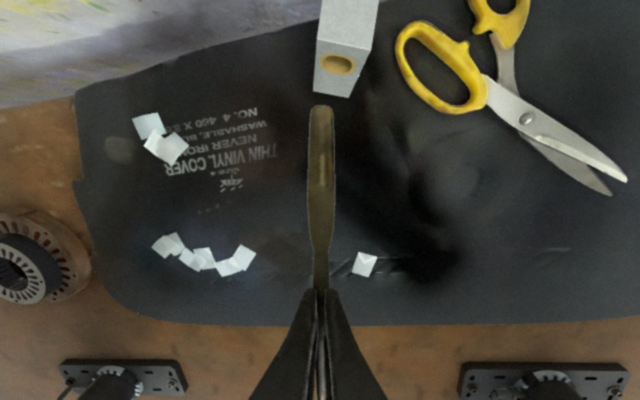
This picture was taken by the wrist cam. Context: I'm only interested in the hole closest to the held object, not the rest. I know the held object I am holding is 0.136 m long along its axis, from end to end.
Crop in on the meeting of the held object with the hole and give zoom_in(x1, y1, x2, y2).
zoom_in(180, 0, 420, 240)
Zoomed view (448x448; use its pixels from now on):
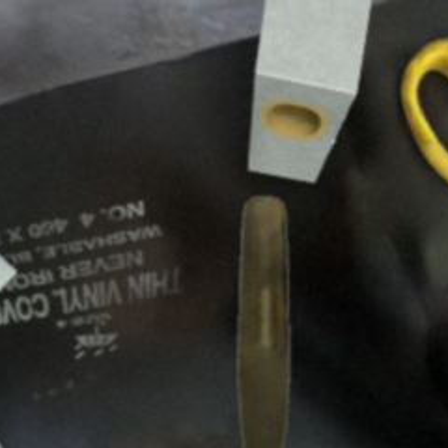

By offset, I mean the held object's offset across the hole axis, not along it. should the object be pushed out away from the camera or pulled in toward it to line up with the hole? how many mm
pushed out away from the camera, 11.3 mm

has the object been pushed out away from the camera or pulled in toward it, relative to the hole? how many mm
pulled in toward the camera, 11.3 mm

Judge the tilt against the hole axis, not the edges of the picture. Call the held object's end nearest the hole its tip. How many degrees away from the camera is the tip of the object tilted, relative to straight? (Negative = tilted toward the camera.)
10.6°

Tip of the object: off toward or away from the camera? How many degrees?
Away, 10.6°

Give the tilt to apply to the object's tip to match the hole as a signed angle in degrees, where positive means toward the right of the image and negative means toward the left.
+7.9°

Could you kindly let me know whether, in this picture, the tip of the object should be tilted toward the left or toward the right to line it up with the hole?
The tip should be tilted toward the right.

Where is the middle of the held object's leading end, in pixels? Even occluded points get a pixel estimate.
x=264, y=203

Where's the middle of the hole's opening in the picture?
x=293, y=121

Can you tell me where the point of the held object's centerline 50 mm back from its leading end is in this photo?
x=263, y=380

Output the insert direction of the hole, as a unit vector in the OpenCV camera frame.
[0.15, -0.99, -0.03]

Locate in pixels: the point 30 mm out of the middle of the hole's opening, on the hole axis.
x=278, y=218

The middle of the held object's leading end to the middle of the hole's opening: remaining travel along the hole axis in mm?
30.7 mm

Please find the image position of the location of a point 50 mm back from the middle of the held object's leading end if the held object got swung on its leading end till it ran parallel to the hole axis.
x=237, y=379

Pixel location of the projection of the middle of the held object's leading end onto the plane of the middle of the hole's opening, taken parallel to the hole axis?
x=281, y=93

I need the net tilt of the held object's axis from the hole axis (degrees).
13.3°
